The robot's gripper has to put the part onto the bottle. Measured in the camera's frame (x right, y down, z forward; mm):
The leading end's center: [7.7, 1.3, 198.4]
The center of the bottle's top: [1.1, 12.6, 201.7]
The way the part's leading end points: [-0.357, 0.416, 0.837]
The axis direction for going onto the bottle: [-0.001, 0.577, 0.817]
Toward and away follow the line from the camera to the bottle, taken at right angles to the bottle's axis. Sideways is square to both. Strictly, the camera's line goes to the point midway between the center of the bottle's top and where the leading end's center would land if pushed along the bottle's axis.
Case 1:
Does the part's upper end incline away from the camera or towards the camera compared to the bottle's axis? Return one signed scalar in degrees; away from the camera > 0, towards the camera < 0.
-7.9
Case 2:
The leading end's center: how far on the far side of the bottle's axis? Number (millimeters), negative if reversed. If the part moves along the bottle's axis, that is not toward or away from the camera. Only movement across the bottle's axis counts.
7.6
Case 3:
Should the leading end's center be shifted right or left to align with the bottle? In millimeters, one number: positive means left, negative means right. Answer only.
6.3
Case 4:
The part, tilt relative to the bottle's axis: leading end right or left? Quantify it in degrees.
21.2 degrees left
